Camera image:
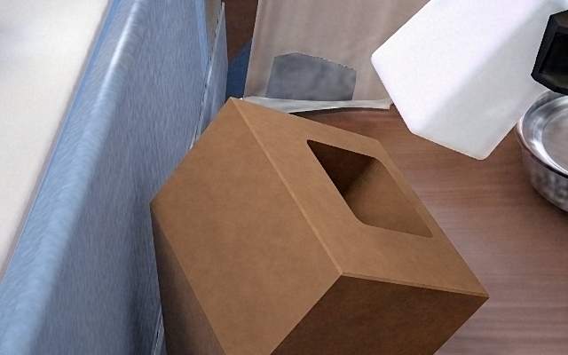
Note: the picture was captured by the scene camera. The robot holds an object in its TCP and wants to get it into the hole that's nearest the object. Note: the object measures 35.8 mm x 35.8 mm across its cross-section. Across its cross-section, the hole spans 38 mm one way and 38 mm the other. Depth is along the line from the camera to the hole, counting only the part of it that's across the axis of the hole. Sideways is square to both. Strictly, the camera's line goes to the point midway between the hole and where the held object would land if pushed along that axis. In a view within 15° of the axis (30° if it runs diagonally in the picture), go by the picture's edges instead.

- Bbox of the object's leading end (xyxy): [365, 58, 482, 165]
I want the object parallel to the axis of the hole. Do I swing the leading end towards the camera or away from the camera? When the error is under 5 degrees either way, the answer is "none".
none
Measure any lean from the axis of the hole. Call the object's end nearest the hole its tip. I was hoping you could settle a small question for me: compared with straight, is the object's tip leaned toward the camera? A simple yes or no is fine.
No
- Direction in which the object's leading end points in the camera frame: [-0.61, 0.66, 0.44]
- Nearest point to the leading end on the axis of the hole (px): (427, 122)
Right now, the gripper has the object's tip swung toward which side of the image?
Left
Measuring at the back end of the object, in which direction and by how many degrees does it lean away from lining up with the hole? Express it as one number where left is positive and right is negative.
-3°
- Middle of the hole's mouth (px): (370, 188)
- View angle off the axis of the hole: 68 degrees
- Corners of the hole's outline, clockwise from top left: (303, 137), (379, 158), (436, 239), (360, 223)
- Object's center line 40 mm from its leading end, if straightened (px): (509, 13)
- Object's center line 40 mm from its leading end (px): (513, 18)
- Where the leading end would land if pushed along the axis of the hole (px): (367, 177)
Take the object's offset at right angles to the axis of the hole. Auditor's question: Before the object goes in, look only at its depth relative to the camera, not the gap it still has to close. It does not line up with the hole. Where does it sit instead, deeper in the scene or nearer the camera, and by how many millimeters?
Deeper in the scene, 6.0 mm
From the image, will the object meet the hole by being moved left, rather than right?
No
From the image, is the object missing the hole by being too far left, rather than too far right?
Yes
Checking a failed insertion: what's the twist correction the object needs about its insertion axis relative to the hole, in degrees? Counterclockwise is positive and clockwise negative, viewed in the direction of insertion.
6°
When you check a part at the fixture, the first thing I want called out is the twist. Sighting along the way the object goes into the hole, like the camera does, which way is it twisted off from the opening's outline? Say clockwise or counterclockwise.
clockwise
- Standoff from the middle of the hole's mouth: 28.9 mm
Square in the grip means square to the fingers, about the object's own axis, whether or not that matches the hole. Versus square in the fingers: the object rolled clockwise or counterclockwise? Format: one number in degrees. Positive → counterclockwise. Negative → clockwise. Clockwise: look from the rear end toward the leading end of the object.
-5
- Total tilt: 4 degrees
